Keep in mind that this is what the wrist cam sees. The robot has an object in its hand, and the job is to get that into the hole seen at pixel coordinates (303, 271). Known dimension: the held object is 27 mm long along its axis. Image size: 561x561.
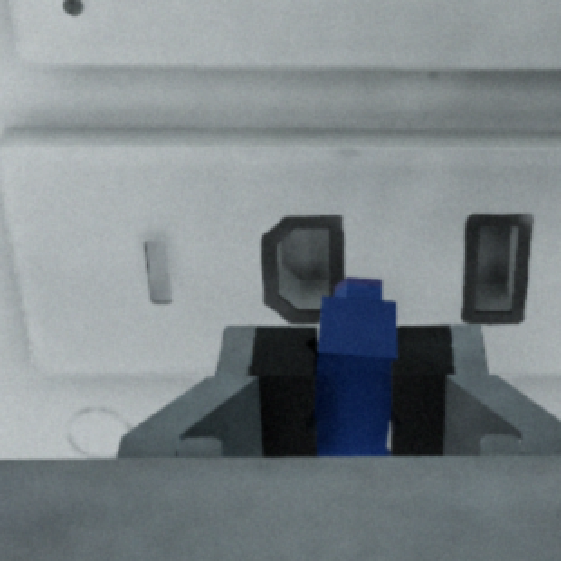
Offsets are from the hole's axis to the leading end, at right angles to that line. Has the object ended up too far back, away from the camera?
No

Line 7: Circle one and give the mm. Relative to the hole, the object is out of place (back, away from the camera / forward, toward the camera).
Forward, toward the camera, 6 mm

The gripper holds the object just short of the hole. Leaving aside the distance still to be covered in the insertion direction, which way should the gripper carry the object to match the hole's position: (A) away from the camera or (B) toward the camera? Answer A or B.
A

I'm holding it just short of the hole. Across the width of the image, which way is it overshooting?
To the right.
